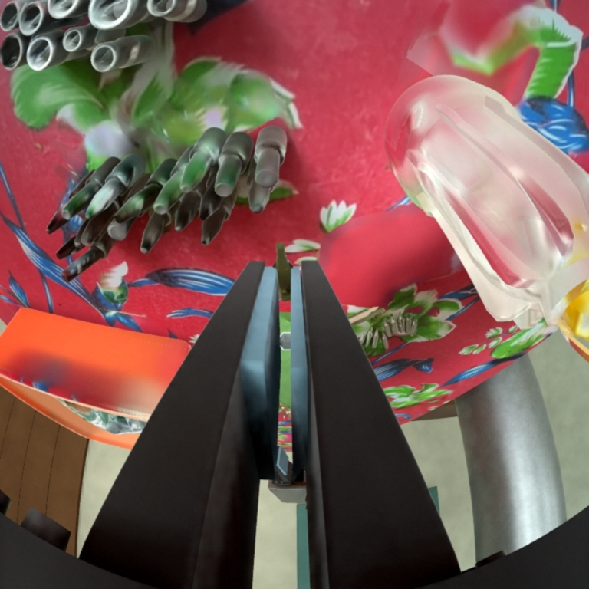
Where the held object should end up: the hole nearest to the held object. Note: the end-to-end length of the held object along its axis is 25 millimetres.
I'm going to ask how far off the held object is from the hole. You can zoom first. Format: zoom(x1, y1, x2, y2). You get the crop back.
zoom(210, 210, 370, 370)
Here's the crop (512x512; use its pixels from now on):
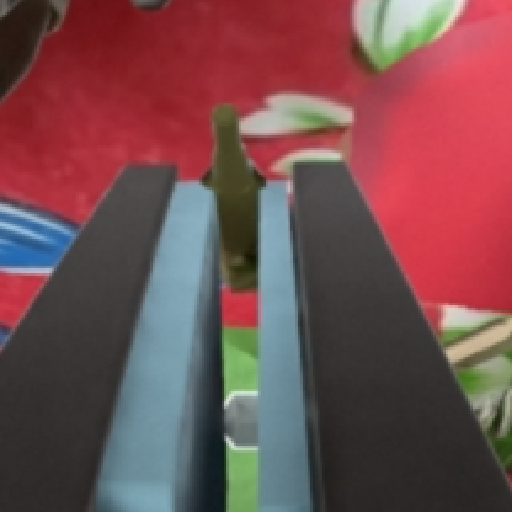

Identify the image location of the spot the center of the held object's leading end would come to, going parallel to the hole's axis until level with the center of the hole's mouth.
x=269, y=440

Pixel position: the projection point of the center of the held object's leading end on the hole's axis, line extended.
x=219, y=244

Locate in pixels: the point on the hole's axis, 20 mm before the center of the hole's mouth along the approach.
x=244, y=376

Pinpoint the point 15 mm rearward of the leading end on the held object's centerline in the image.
x=234, y=189

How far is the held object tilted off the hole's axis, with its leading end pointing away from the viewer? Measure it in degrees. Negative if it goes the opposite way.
0

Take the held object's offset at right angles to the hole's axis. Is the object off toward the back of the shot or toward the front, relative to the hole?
Toward the front

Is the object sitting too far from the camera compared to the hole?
No

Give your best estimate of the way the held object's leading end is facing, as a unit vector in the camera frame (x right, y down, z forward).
[0.03, 0.42, 0.90]

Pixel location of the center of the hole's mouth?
x=252, y=420

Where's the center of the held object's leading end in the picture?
x=245, y=275
